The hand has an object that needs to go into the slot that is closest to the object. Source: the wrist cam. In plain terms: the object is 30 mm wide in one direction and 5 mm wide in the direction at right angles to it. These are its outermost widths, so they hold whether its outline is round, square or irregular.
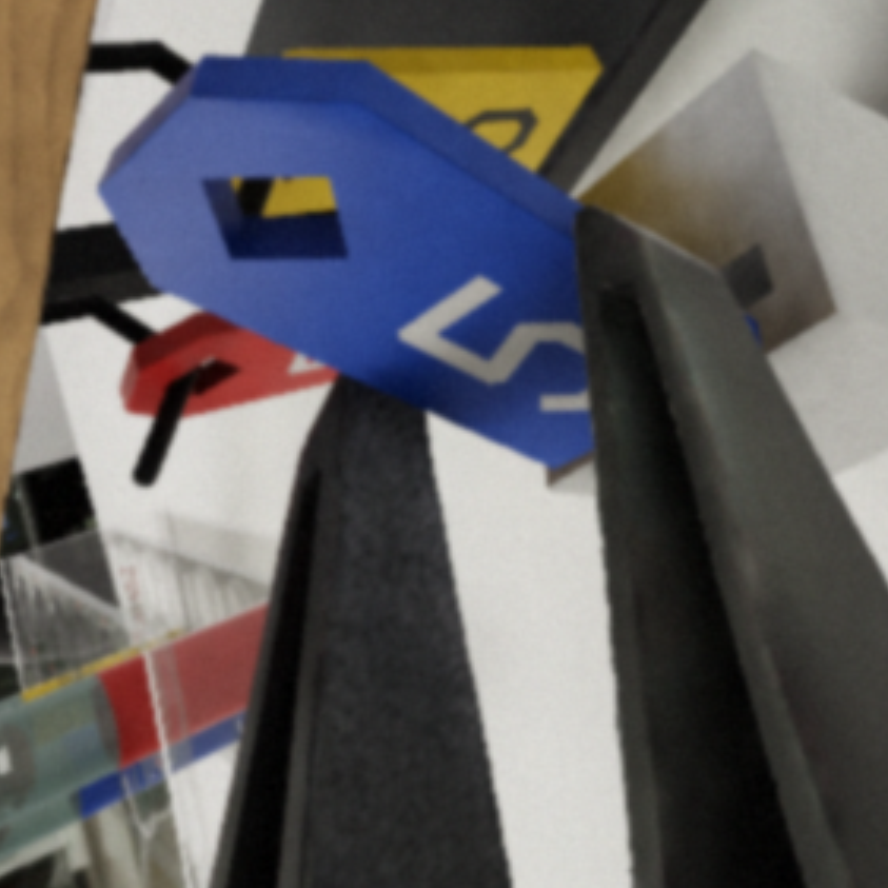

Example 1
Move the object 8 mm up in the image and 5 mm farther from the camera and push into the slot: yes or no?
No. Swing the object's tail end 13° down in the image, pivoting on its leading end. Then make that move, and guide it straight in.
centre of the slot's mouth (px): (670, 331)
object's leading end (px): (650, 399)
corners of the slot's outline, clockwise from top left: (583, 364), (759, 242), (774, 290), (590, 410)
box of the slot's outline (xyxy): [583, 242, 774, 410]
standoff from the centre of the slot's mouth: 5 mm
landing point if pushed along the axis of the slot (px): (686, 407)
